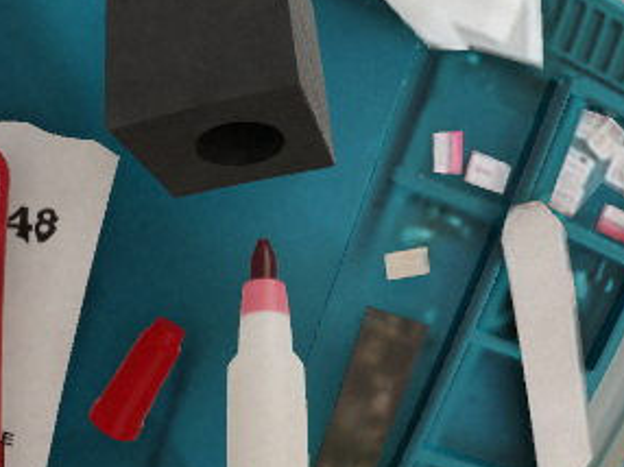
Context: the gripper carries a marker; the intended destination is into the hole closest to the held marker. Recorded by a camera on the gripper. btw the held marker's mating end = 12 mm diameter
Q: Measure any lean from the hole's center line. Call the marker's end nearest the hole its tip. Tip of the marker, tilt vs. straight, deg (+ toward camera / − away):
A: -2°
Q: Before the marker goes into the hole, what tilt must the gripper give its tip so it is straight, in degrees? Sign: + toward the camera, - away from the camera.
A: +2°
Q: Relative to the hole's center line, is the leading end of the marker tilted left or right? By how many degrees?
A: right, 4 degrees
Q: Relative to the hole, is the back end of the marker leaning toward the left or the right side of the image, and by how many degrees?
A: Toward the left side, 4 degrees
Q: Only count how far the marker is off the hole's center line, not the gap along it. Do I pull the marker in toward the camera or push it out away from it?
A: Push it out away from the camera, 4.4 mm.
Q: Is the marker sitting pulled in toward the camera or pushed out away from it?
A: Pulled in toward the camera, 4.4 mm.
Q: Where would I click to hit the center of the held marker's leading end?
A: (263, 237)
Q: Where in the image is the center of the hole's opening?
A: (240, 144)
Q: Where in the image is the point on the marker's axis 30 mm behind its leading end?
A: (266, 419)
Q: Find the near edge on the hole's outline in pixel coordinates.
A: (237, 121)
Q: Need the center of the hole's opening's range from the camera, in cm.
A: 13.6 cm
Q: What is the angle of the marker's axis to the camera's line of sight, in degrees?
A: 65 degrees
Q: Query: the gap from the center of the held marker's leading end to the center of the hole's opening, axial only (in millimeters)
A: 20.5 mm
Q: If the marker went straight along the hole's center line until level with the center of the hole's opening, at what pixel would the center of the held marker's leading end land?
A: (253, 131)
